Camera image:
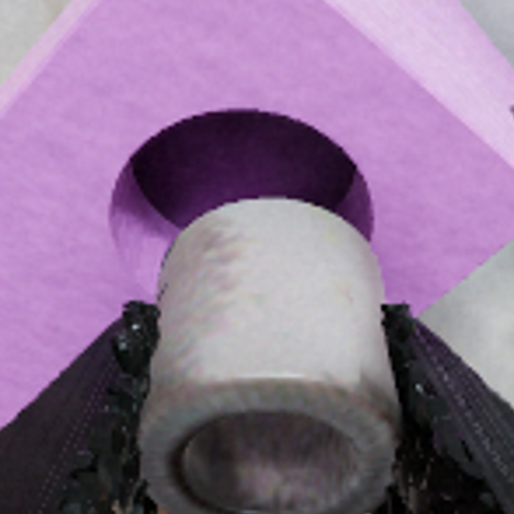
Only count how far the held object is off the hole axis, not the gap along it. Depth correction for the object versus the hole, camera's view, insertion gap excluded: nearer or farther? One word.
nearer
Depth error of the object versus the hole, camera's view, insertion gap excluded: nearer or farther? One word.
farther
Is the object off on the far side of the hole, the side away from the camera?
Yes
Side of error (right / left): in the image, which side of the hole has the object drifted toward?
Right
